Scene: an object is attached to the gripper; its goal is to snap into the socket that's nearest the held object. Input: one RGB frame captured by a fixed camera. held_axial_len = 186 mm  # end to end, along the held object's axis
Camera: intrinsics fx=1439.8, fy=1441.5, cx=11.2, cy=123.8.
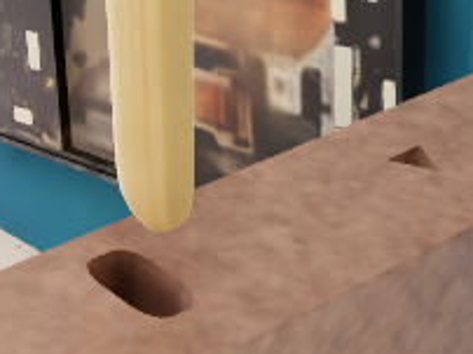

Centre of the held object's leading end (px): (155, 224)
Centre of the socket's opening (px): (140, 282)
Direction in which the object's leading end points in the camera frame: [0.08, 0.83, 0.55]
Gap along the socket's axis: 5.8 mm
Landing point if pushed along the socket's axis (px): (151, 267)

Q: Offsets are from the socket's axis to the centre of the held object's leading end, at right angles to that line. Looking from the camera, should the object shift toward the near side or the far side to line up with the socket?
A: Near side

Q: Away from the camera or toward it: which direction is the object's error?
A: Away from the camera.

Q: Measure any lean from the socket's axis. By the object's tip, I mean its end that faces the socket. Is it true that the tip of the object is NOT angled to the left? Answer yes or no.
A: yes

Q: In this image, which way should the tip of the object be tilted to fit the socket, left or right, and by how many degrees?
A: Left, 6 degrees

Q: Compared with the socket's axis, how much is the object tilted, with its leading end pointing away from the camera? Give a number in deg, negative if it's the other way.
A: 5
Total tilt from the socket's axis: 8°
